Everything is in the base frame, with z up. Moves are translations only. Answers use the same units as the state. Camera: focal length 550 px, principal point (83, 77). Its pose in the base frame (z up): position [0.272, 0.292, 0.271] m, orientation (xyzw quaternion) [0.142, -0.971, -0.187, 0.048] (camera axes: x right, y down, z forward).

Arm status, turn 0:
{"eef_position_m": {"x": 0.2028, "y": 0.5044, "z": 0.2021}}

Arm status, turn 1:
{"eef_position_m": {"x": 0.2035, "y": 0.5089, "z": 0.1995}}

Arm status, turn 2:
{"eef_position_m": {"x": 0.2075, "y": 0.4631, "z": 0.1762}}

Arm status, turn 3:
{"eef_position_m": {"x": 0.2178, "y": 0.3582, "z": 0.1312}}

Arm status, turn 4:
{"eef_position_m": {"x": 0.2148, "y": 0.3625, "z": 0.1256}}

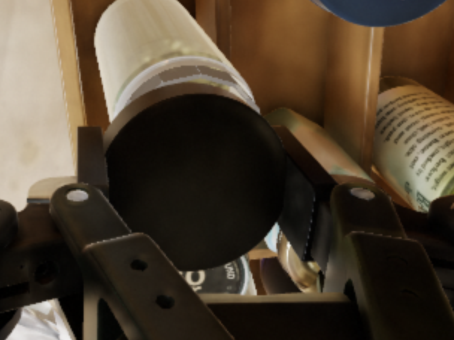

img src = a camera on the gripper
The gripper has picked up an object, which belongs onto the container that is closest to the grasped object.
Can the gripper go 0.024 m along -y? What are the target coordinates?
{"x": 0.2148, "y": 0.3385, "z": 0.1256}
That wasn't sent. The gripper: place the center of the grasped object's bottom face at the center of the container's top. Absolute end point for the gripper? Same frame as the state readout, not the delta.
{"x": 0.2094, "y": 0.3605, "z": 0.1100}
